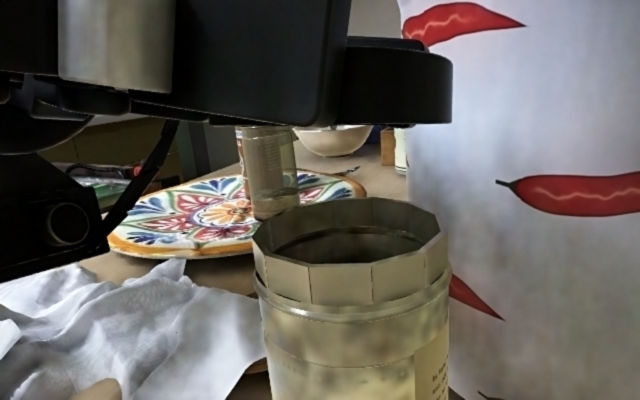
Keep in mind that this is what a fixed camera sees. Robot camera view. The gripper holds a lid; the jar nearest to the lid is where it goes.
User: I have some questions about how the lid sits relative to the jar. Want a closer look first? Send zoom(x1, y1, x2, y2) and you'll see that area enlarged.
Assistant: zoom(190, 0, 530, 340)
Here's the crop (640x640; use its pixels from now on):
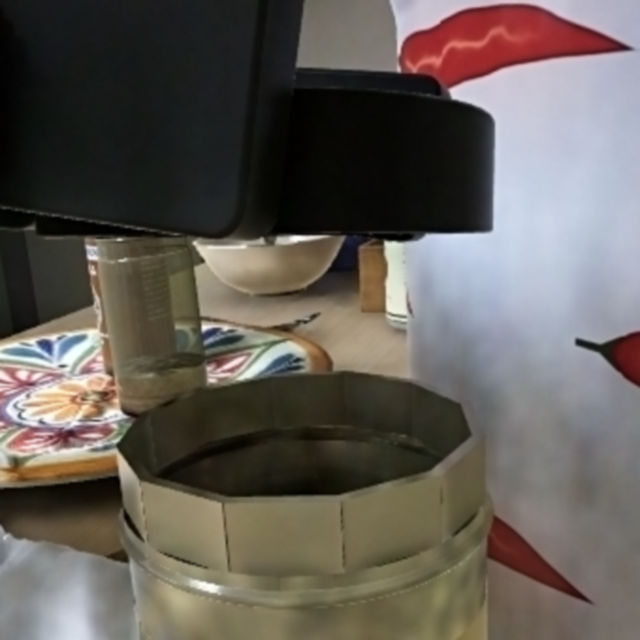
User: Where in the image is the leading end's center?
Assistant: (262, 235)
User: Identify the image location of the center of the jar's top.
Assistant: (296, 423)
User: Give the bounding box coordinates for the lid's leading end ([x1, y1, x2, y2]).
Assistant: [35, 232, 492, 238]
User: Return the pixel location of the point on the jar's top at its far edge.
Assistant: (291, 372)
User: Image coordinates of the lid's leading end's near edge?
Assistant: (261, 233)
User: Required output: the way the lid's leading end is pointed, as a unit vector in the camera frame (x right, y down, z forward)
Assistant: [0.01, 0.99, 0.17]
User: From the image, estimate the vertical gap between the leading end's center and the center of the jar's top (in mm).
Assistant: 23.1 mm
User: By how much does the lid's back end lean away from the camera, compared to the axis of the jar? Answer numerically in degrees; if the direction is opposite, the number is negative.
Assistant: 7.1
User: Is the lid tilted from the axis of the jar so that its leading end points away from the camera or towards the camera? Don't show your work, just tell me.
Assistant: towards
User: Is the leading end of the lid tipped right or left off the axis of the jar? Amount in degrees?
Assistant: left, 3.9°
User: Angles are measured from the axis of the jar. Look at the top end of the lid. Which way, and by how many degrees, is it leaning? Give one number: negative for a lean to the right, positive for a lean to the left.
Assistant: -3.9°
